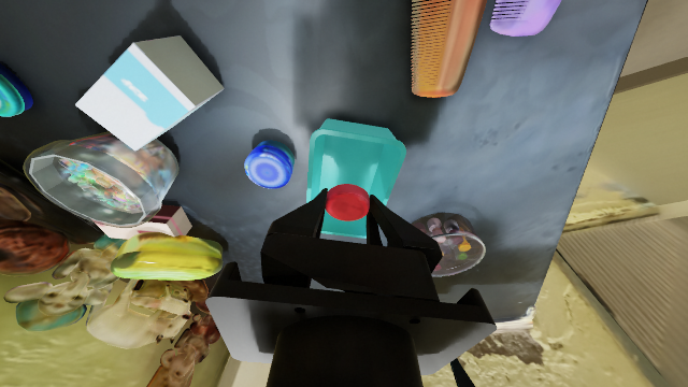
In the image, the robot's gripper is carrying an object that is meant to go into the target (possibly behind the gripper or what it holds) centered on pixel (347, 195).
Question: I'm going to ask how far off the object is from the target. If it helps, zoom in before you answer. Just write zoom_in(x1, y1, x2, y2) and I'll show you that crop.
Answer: zoom_in(260, 60, 480, 280)
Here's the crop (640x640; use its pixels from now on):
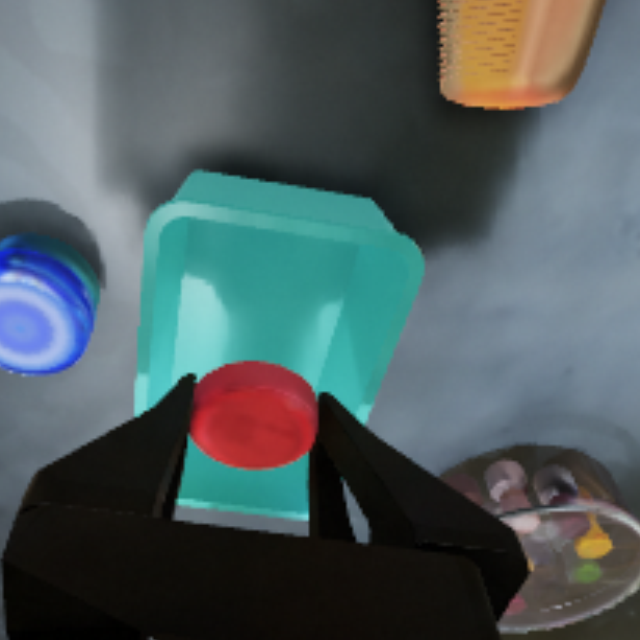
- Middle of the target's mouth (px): (255, 393)
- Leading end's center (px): (254, 405)
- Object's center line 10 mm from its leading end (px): (252, 433)
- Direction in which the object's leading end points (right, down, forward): [0.06, -0.73, 0.68]
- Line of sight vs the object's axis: 48.4°
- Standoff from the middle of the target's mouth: 6 mm
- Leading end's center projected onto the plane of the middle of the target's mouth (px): (254, 392)
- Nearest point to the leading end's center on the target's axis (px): (254, 406)
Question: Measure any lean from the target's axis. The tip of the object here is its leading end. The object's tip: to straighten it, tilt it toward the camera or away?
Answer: Away, by 6.0°.
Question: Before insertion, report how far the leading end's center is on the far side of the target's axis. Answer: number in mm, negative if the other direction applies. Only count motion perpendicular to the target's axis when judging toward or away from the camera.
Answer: -1
